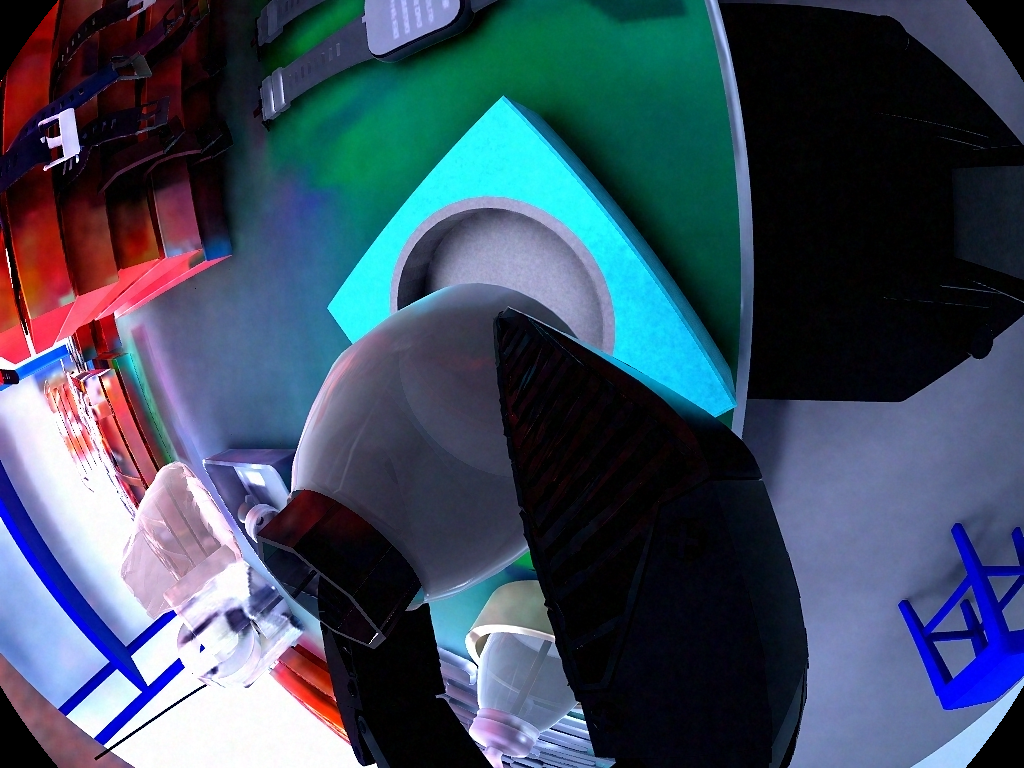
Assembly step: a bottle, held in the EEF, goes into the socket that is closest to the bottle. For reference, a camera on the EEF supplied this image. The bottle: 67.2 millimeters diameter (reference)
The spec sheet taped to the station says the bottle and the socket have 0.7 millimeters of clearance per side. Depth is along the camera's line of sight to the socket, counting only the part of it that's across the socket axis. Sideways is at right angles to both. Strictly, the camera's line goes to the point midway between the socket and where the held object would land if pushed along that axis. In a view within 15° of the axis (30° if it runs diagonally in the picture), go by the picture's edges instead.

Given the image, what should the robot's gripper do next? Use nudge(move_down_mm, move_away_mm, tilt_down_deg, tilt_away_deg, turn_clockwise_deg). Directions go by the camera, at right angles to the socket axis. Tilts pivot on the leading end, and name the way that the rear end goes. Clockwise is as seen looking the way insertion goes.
nudge(-15.9, -10.2, -4, 0, 0)

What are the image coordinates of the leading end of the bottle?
(491, 389)

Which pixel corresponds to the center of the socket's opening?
(488, 324)

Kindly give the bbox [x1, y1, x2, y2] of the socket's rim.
[397, 208, 603, 426]

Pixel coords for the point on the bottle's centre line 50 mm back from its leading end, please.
(400, 496)

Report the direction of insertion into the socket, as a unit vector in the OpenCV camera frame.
[0.40, -0.39, 0.83]

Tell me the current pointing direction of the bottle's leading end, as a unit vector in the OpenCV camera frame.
[0.35, -0.45, 0.82]

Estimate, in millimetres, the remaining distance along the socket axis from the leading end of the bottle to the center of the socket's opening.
4.8 mm

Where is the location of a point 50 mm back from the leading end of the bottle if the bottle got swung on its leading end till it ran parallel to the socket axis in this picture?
(388, 484)
